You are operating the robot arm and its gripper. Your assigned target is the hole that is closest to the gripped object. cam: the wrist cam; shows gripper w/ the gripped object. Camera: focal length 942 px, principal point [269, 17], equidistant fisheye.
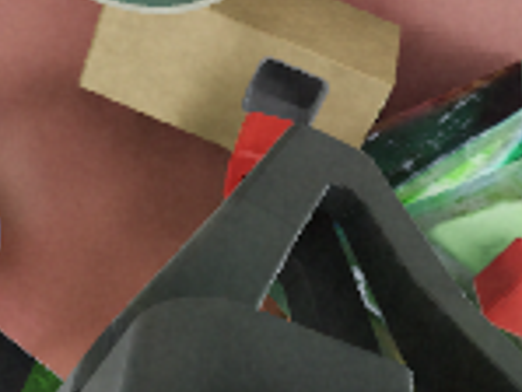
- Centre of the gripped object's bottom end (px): [273, 142]
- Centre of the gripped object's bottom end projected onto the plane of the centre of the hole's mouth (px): [281, 115]
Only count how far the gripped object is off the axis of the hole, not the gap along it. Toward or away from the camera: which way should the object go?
Toward the camera
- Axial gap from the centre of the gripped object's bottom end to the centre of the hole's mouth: 8 mm
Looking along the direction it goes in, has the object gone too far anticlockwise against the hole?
Yes
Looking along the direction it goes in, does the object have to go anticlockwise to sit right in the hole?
No
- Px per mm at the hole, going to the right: 6.0
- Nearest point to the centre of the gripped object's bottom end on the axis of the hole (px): [276, 123]
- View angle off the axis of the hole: 34.0°
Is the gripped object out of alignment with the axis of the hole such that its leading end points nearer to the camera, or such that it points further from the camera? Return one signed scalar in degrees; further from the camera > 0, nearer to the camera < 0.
0.8
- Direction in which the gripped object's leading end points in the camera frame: [0.17, -0.45, 0.88]
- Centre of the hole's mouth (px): [284, 96]
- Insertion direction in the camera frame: [0.18, -0.46, 0.87]
